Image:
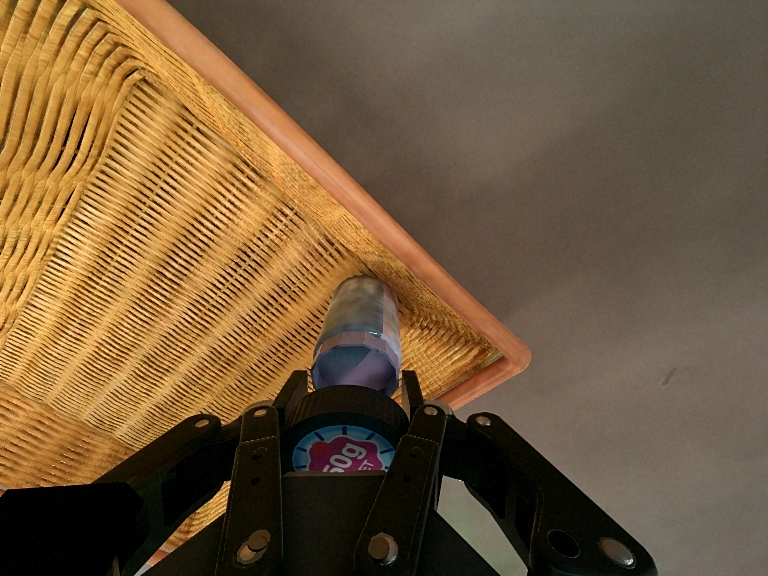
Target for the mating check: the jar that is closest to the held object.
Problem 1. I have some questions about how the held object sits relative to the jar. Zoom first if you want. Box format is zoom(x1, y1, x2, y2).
zoom(240, 280, 480, 520)
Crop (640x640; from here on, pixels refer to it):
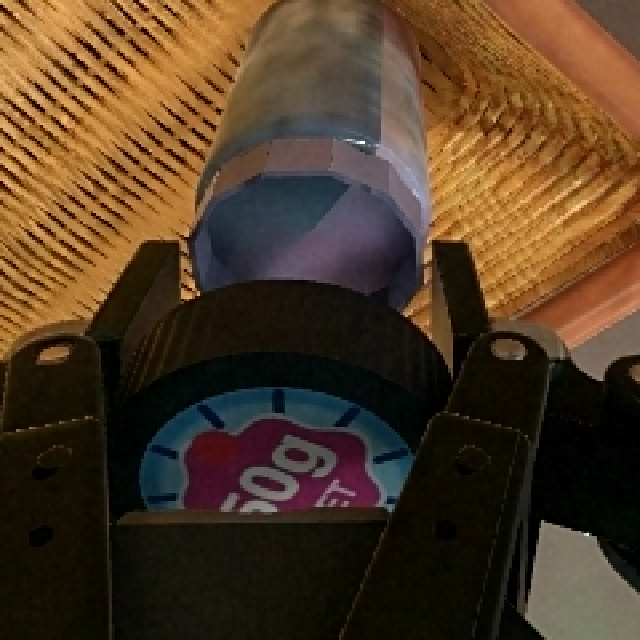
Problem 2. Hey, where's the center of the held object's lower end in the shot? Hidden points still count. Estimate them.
(289, 406)
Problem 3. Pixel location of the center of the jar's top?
(306, 264)
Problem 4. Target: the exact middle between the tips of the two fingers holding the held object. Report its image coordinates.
(312, 285)
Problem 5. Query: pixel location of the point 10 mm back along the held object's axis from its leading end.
(282, 465)
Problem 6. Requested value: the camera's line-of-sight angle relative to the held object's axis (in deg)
50°
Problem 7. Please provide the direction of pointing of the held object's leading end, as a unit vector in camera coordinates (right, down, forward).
[-0.01, -0.40, 0.92]
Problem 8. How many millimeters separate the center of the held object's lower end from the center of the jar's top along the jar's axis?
29.6 mm
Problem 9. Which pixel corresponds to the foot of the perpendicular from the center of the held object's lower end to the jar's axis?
(287, 403)
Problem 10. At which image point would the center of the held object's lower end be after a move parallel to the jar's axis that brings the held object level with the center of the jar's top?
(308, 266)
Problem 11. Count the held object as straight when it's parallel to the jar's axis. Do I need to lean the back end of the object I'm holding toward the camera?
No.
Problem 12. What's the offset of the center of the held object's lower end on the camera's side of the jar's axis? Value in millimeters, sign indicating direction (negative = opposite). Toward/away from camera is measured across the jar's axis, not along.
-0.5
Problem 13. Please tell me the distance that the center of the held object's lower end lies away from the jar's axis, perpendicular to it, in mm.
0.6 mm
